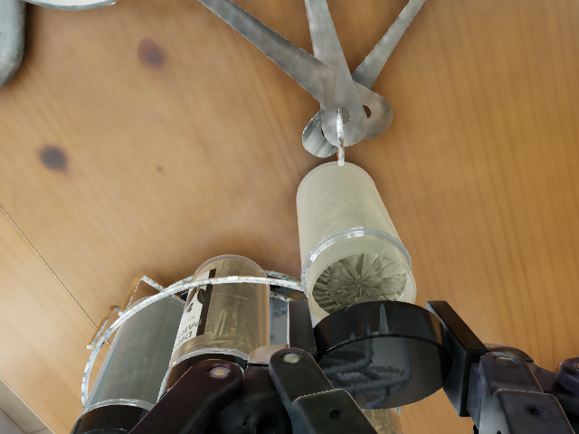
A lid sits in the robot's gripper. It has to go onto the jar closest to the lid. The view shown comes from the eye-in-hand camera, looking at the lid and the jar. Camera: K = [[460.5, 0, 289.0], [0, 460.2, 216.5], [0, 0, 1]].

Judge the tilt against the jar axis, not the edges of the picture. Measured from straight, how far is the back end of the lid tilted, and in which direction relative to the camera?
14°, away from the camera

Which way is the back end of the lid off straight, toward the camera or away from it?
Away from the camera, by 14°.

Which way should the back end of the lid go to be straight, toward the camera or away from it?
Toward the camera, by 14°.

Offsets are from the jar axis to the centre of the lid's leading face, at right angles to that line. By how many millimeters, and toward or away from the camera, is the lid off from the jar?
2 mm away from the camera.

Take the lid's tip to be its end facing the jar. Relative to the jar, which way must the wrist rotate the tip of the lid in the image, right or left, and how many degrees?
Left, 4 degrees

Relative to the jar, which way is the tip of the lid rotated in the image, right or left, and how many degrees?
Right, 4 degrees

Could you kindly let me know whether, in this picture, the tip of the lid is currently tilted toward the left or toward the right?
The tip is tilted toward the right.
